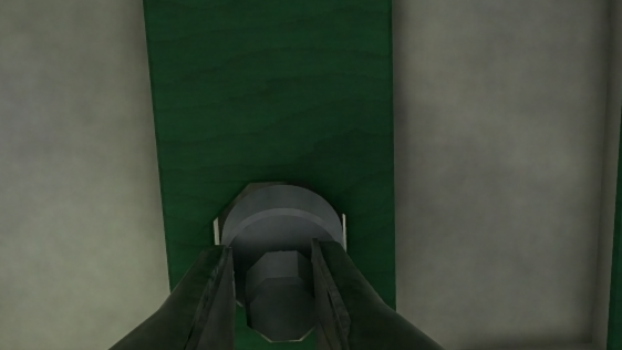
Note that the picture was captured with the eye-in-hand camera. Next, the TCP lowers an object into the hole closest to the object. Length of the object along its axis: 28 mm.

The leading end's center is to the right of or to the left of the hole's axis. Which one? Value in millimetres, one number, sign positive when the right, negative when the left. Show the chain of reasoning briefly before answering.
Leading end at (282, 237), hole at (280, 245)
Gap along the axis ≈ 2.9 mm
Pushed straight in, it lands at (282, 232)
Its miss has a component of 1.8 px to the right
Scale that way ≈ 4.53 px/mm
Offset = 1.8 / 4.53 = 0.4 mm
Answer: 0.4
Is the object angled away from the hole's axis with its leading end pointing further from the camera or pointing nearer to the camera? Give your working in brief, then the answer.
Leading end at (282, 237)
20 mm back along its center line: (283, 288)
If it were straight, that would be at (282, 276)
The difference has a component of 12.9 px further from the camera
At about 4.84 px/mm, that's 12.9 / 4.84 = 2.7 mm
Its tail end leans asin(2.7 / 20) = 8° that way, so its leading end points nearer to the camera
Answer: Nearer
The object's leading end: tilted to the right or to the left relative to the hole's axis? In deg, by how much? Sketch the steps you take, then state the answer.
Leading end at (282, 237)
20 mm back along its center line: (283, 288)
If it were straight, that would be at (282, 276)
The difference has a component of 1.9 px to the right
At about 5.24 px/mm, that's 1.9 / 5.24 = 0.4 mm
Its tail end leans asin(0.4 / 20) = 1° that way, so its leading end points to the left
Answer: Left, 1°
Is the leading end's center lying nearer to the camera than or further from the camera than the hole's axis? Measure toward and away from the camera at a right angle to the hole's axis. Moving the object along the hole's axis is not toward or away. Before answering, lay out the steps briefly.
Leading end at (282, 237), hole at (280, 245)
Gap along the axis ≈ 2.9 mm
Pushed straight in, it lands at (282, 232)
Its miss has a component of 13.4 px nearer to the camera
Scale that way ≈ 4.25 px/mm
Offset = 13.4 / 4.25 = 3.2 mm
Answer: Nearer
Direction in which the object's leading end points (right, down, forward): [-0.04, -0.37, 0.93]
